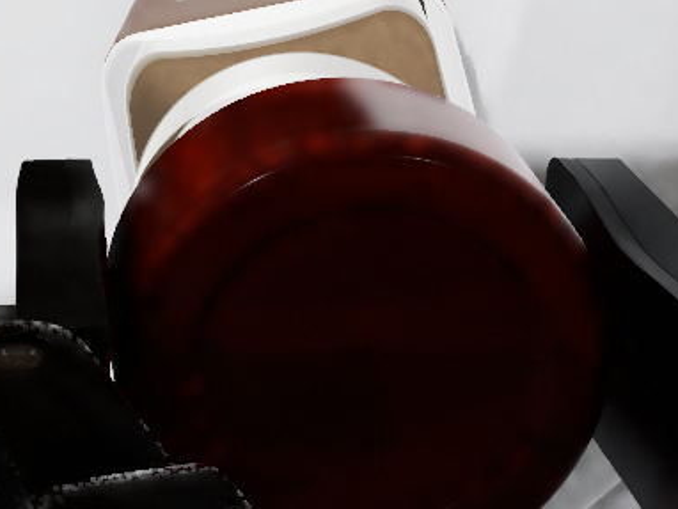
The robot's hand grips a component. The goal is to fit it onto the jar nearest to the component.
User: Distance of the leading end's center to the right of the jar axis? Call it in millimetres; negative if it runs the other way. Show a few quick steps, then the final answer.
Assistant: Leading end at [331, 290], jar at [305, 264]
Gap along the axis ≈ 9.6 mm
Pushed straight on, it lands at [329, 257]
Its miss has a component of 24.2 px right
Scale that way ≈ 9.92 px/mm
Offset = 24.2 / 9.92 = 2.4 mm
Answer: 2.4

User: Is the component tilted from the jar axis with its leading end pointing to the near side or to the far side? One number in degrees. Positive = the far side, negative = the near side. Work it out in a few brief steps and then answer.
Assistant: Leading end at [331, 290]
10 mm back along its center line: [353, 342]
If it were straight, that would be at [334, 329]
The difference has a component of 13.9 px to the far side
At about 10.74 px/mm, that's 13.9 / 10.74 = 1.3 mm
Its tail end leans asin(1.3 / 10) = 7° that way, so its leading end points to the near side
Answer: -7

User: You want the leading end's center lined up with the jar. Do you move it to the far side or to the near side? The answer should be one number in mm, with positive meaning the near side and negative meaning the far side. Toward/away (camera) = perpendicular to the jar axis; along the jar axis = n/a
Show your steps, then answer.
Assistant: Leading end at [331, 290], jar at [305, 264]
Gap along the axis ≈ 9.6 mm
Pushed straight on, it lands at [329, 257]
Its miss has a component of 6.9 px to the near side
Scale that way ≈ 9.52 px/mm
Offset = 6.9 / 9.52 = 0.7 mm
Answer: -0.7

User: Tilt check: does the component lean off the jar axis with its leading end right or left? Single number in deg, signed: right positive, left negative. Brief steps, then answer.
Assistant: Leading end at [331, 290]
10 mm back along its center line: [353, 342]
If it were straight, that would be at [334, 329]
The difference has a component of 19.0 px right
At about 11.27 px/mm, that's 19.0 / 11.27 = 1.7 mm
Its tail end leans asin(1.7 / 10) = 10° that way, so its leading end points left
Answer: -10
